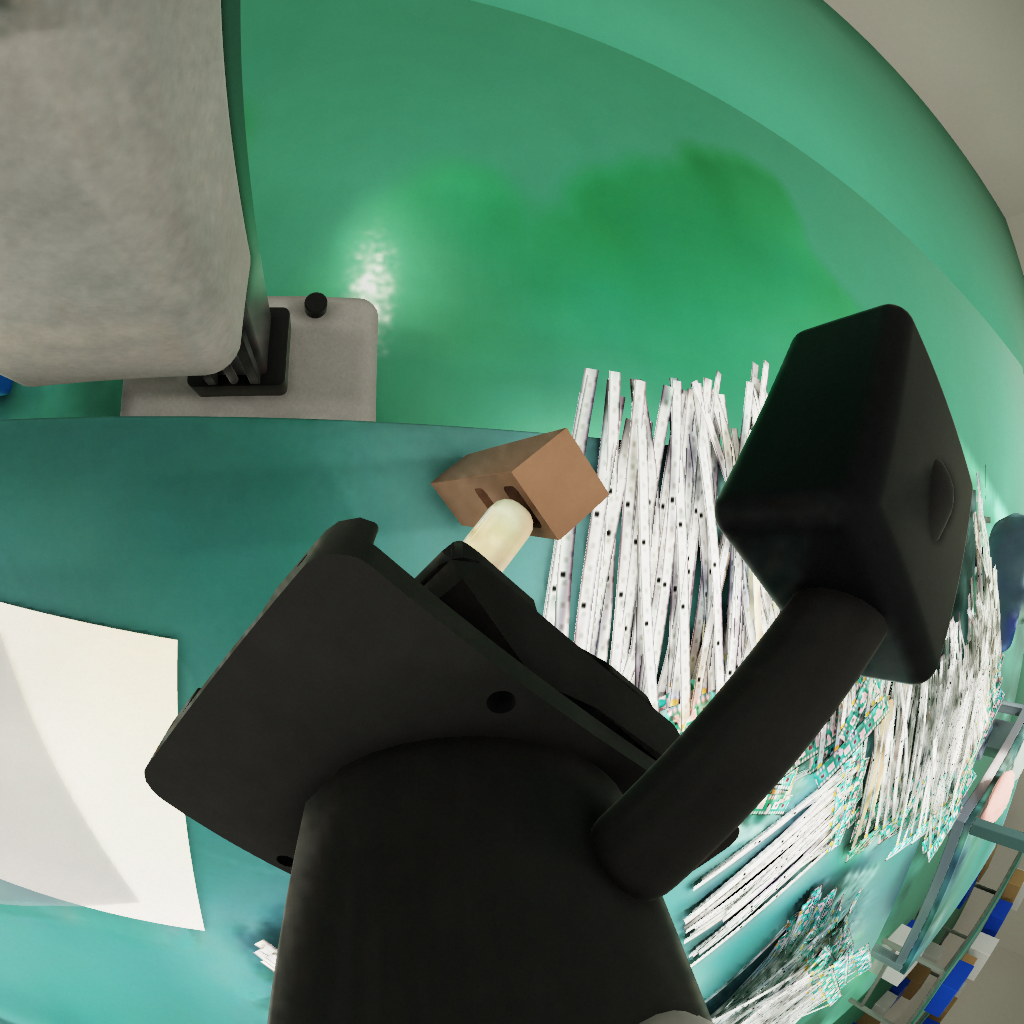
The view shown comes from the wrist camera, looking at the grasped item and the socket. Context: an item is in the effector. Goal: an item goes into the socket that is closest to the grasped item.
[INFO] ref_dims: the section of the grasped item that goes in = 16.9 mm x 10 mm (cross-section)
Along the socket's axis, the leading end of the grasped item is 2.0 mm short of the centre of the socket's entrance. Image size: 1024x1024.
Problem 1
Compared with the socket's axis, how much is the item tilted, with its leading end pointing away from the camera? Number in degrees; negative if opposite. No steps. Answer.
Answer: -3

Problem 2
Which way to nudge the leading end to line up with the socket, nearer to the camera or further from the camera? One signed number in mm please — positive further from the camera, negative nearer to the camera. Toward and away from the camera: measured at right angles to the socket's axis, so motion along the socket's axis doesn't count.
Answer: 4.9

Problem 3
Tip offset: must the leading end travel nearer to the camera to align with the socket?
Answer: No

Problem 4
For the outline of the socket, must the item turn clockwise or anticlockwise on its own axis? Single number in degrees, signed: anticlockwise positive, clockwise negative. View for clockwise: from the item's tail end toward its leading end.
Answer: -13

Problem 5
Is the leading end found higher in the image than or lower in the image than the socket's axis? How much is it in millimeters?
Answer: 0.4 mm higher

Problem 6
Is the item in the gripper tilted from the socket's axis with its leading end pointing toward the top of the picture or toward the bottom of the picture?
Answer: Up

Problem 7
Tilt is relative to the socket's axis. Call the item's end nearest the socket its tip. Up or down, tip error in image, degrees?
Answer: Up 11°

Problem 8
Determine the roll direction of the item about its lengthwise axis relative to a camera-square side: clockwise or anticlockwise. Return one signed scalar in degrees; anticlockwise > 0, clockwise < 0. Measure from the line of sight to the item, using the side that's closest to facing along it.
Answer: -6
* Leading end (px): (521, 507)
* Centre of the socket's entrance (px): (522, 507)
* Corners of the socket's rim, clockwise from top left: (501, 486), (514, 485), (544, 528), (529, 527)
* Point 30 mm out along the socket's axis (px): (459, 560)
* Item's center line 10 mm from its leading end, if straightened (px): (499, 524)
